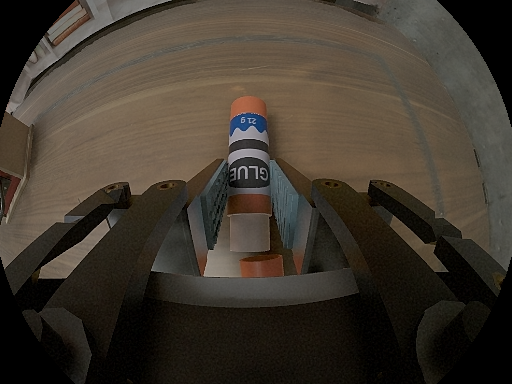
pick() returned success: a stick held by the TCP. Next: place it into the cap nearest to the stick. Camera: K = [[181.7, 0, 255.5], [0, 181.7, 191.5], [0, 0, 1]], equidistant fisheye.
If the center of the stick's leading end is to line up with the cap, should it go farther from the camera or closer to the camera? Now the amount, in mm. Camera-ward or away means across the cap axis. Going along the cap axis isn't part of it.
Can't tell exactly from this view: probably between 8.0 mm closer and 10.0 mm farther. I'd look again from closer, or from another side.
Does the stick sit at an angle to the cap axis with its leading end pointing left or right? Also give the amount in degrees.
4.6° left
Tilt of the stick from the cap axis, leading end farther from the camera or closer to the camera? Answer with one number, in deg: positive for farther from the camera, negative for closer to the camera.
-0.8
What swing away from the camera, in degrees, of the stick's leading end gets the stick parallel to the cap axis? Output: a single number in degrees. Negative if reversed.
0.8
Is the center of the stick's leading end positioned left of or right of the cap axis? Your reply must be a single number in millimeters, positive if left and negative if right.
5.8
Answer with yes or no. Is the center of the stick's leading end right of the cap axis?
no
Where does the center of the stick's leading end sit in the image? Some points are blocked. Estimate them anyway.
[250, 250]
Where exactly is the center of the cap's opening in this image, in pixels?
[260, 257]
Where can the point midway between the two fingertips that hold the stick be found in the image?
[249, 177]
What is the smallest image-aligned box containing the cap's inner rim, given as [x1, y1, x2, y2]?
[241, 254, 279, 261]
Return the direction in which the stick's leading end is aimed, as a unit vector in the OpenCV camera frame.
[0.02, 0.97, -0.23]
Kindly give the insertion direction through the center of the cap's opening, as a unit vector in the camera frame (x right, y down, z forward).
[0.10, 0.97, -0.22]
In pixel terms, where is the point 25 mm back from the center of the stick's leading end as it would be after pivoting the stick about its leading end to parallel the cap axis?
[246, 207]
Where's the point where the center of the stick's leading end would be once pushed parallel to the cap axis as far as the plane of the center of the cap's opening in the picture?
[251, 260]
